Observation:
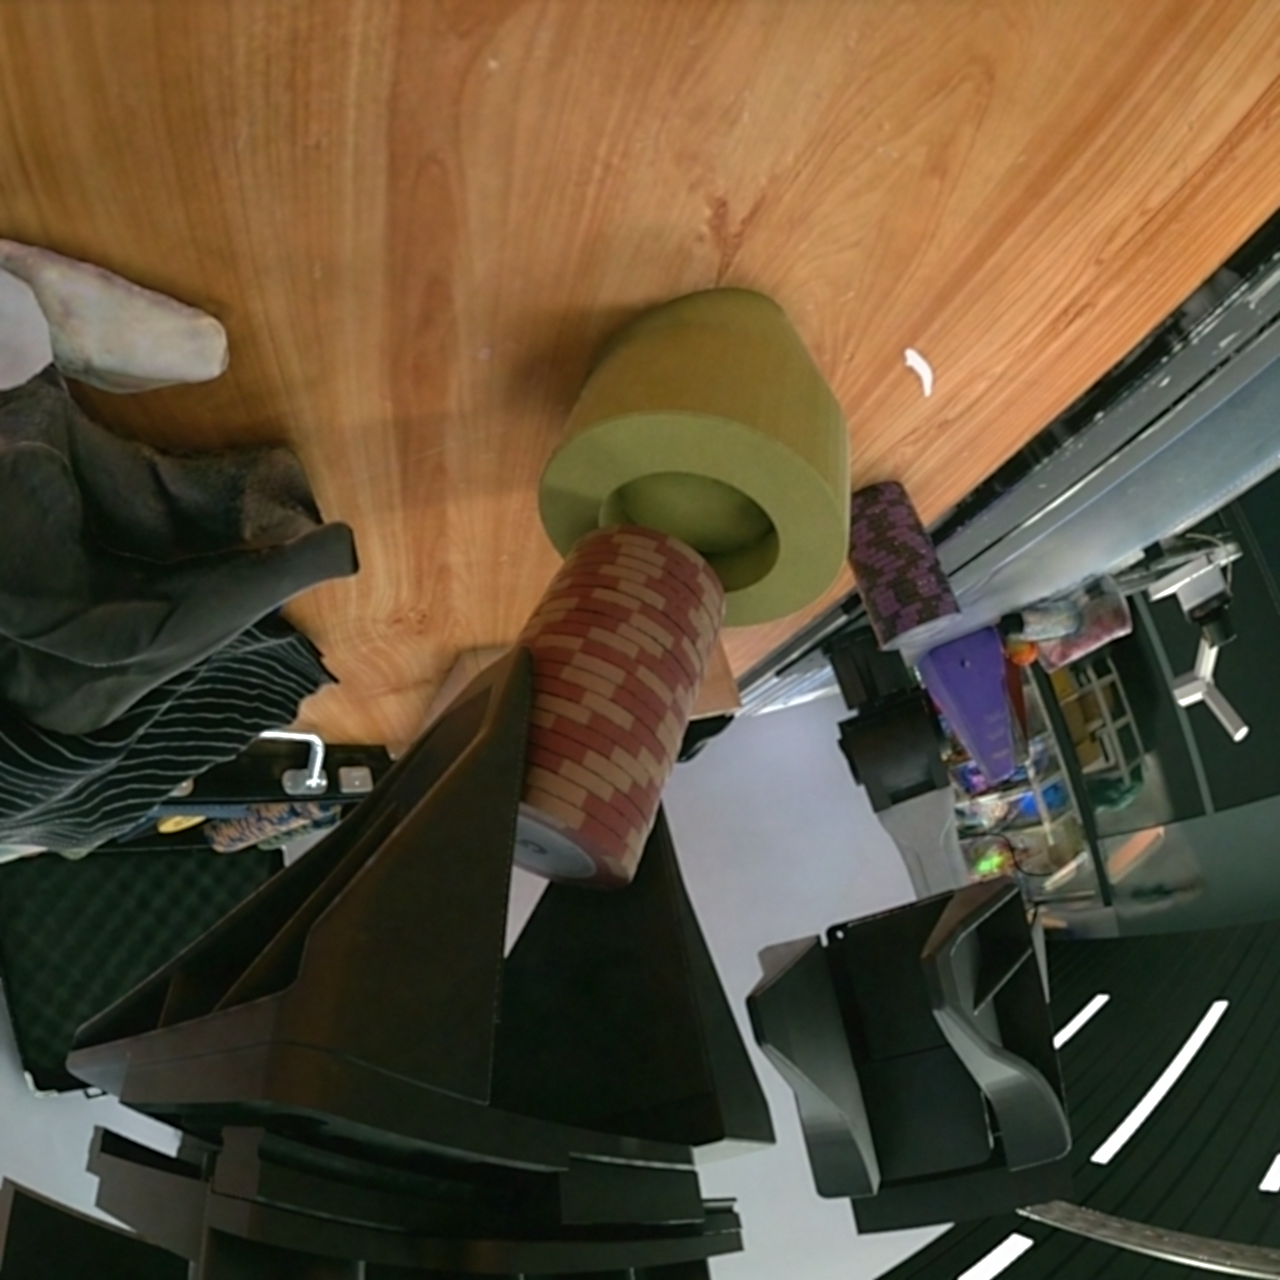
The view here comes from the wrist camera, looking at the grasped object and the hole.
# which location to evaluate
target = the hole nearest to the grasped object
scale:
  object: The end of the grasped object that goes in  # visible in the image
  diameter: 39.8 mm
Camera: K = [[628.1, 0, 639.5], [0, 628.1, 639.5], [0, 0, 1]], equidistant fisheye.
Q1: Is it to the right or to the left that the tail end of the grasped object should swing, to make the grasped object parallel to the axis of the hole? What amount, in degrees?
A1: 7° right

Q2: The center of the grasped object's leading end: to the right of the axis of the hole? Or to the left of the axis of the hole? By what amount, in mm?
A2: 7 mm left

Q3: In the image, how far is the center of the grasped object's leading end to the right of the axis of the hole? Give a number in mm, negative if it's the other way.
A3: -7

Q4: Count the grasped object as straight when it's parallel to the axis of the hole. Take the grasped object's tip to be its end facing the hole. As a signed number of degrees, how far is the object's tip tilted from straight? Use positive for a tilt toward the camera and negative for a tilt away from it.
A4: -8°

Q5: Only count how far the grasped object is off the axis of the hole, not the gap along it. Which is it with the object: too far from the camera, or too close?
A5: Too far from the camera, 14 mm.

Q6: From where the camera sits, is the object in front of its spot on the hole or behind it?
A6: behind

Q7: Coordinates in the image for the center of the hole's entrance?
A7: (688, 539)

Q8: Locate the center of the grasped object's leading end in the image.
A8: (643, 590)

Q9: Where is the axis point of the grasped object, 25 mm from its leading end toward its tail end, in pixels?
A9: (606, 670)

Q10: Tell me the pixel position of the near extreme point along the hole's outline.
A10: (707, 475)

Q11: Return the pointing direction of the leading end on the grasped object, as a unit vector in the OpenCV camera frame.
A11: [0.32, -0.73, 0.61]

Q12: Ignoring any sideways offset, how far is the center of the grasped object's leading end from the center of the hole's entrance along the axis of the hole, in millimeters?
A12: 7 mm

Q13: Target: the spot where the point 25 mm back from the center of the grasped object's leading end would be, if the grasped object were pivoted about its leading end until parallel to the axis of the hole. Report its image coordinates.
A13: (617, 682)

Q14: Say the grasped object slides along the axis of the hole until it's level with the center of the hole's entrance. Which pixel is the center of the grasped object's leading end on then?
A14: (650, 567)
